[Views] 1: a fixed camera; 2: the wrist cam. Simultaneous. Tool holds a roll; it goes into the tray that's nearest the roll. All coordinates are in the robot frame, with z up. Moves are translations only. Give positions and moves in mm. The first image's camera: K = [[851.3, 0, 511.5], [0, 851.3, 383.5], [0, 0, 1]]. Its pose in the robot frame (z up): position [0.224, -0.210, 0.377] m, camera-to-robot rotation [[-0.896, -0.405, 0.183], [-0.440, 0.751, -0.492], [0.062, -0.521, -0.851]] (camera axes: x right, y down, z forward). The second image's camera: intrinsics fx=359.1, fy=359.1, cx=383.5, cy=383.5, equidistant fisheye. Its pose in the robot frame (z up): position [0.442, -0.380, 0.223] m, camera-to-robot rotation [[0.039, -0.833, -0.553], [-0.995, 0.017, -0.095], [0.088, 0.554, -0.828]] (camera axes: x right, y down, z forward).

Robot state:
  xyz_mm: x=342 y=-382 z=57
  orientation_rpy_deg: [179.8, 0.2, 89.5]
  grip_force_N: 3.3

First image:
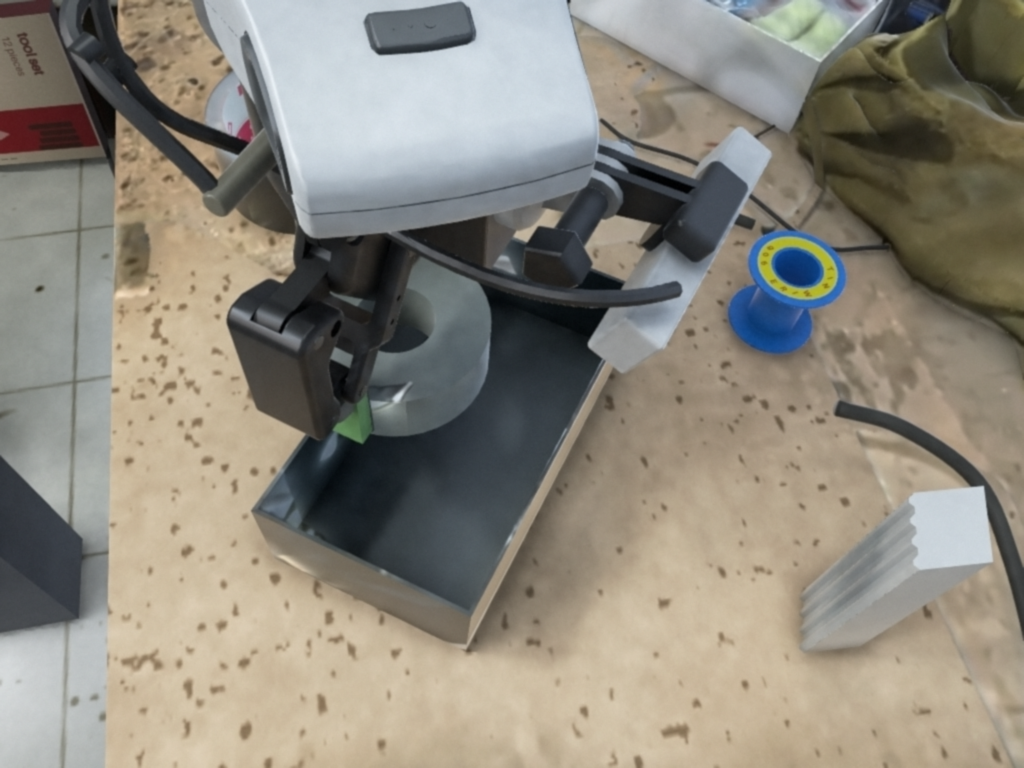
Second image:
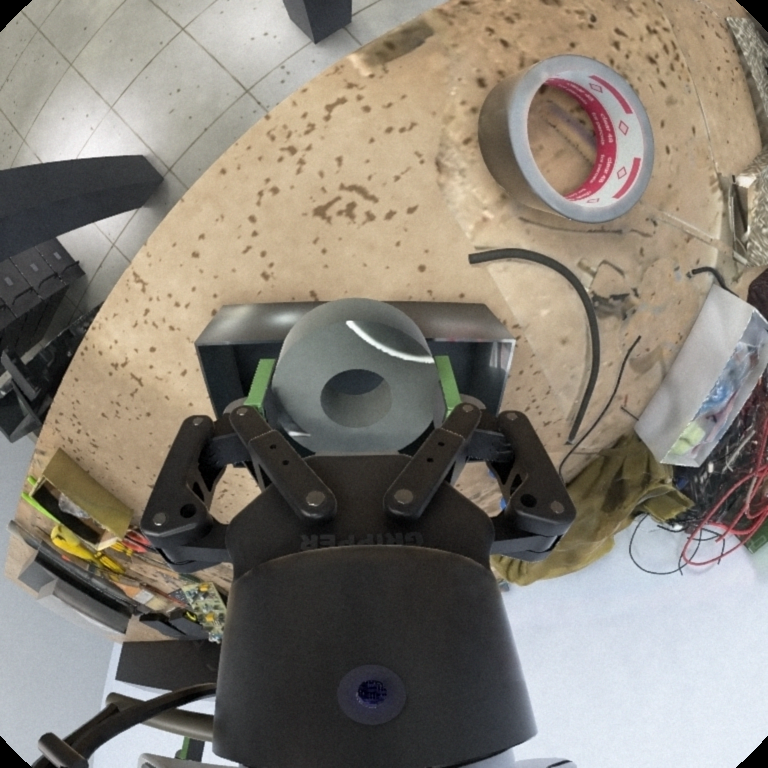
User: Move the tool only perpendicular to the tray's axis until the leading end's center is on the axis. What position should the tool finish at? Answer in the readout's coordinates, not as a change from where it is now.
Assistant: x=309 y=-384 z=57
